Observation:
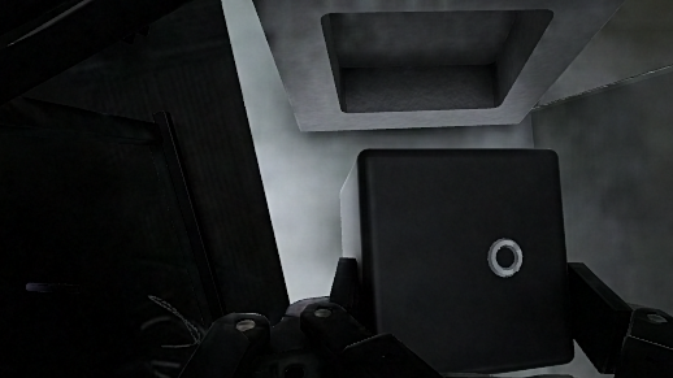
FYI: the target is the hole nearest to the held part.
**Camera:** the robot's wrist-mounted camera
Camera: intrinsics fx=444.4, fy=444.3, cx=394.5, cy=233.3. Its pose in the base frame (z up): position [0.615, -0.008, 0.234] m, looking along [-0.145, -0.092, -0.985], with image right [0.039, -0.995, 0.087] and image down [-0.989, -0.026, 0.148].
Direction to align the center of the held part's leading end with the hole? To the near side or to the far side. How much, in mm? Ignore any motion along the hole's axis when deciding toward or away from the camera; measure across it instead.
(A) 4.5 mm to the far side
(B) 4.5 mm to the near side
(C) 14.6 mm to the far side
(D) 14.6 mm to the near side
D
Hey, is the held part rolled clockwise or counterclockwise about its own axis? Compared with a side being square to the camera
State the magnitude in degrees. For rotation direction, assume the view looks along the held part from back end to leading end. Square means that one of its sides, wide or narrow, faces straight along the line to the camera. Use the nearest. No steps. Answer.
21° clockwise
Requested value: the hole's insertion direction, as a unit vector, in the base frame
[0.95, 0.08, -0.30]
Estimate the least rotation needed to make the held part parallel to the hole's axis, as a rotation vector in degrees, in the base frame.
[0, 4, 0]
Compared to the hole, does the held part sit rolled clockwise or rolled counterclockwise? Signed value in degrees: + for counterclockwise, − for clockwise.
-10
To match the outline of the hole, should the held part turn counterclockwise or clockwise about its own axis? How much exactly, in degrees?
10° counterclockwise
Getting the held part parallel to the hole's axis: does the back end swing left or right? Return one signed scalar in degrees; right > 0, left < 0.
0
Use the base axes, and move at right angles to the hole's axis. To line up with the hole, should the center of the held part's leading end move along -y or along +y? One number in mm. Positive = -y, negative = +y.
-2.1
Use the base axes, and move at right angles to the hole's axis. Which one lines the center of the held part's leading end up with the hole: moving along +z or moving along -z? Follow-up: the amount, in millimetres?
13.9 mm +z
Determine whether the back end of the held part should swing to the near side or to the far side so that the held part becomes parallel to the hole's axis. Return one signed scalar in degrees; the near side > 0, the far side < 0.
4
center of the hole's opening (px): (429, 71)
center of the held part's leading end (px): (435, 169)
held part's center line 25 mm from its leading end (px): (439, 229)
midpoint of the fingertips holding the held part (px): (455, 273)
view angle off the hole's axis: 62°
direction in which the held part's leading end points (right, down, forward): [-0.07, -1.00, 0.07]
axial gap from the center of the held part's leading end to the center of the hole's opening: 35.7 mm
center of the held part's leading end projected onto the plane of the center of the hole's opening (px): (428, 88)
